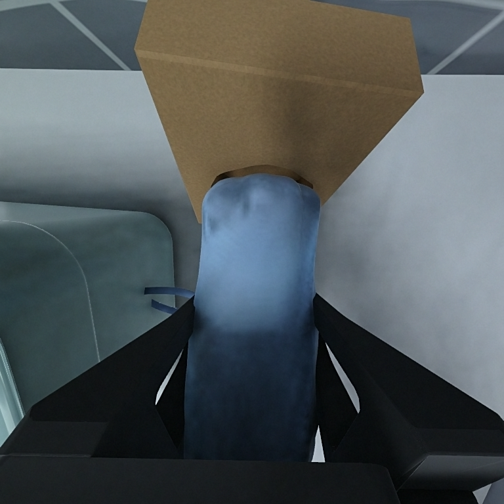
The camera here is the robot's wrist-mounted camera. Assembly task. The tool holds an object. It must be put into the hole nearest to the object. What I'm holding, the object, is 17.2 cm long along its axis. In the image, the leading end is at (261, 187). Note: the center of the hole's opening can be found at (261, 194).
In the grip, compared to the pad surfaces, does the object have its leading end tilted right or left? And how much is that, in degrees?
right, 2°
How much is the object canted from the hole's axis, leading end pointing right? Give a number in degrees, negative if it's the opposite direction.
-1
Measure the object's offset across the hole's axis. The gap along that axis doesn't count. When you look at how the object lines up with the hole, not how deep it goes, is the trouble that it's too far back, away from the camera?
No
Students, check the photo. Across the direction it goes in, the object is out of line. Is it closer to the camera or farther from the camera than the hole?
Closer
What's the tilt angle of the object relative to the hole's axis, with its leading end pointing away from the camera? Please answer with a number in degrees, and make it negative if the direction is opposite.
-10
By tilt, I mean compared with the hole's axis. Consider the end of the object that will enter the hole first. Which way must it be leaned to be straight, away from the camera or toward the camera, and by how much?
Away from the camera, 10°
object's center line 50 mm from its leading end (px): (256, 290)
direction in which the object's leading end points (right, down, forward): [0.04, -1.00, 0.08]
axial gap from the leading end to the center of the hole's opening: 0.61 cm
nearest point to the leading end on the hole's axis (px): (260, 204)
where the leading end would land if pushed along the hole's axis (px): (261, 176)
